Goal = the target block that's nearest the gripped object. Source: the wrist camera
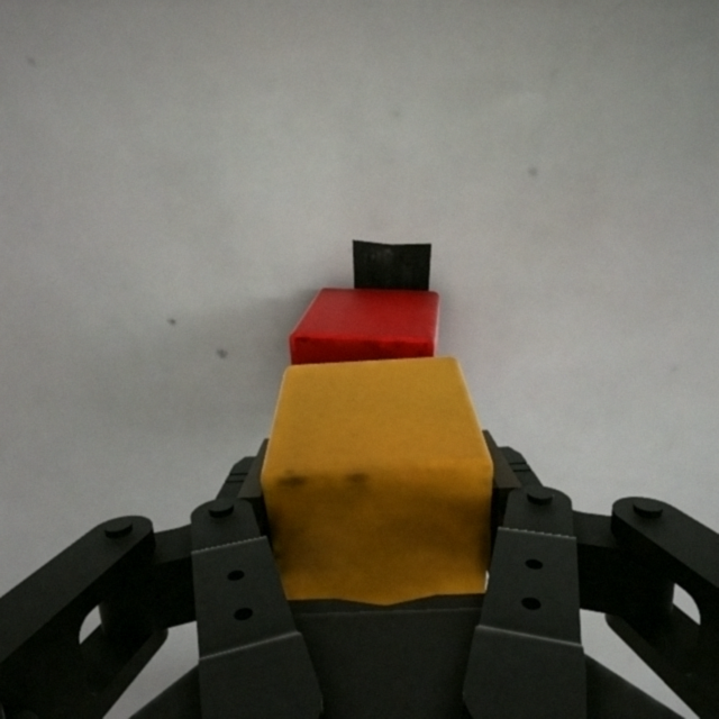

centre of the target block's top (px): [360, 404]
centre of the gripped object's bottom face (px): [374, 429]
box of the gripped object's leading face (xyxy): [285, 353, 456, 494]
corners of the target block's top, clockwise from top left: [287, 336], [433, 343], [428, 466], [298, 456]
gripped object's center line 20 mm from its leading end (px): [377, 473]
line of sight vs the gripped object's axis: 35°
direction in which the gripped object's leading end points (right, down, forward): [-0.01, -0.47, 0.88]
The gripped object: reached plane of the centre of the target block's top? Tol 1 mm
no
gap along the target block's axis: 21.4 mm
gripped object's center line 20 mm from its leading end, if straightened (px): [364, 472]
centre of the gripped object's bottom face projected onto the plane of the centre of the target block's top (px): [384, 392]
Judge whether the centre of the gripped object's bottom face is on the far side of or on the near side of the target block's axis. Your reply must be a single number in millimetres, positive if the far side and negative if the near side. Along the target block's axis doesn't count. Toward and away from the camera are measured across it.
-6.9
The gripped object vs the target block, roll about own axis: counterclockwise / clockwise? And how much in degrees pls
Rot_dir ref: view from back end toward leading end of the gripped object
2° counterclockwise
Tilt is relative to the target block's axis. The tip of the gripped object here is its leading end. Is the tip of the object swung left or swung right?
It's swung left.
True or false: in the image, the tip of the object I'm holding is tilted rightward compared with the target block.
False
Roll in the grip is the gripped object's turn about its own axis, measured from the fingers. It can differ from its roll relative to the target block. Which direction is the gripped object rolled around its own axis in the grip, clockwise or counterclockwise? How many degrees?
1° counterclockwise
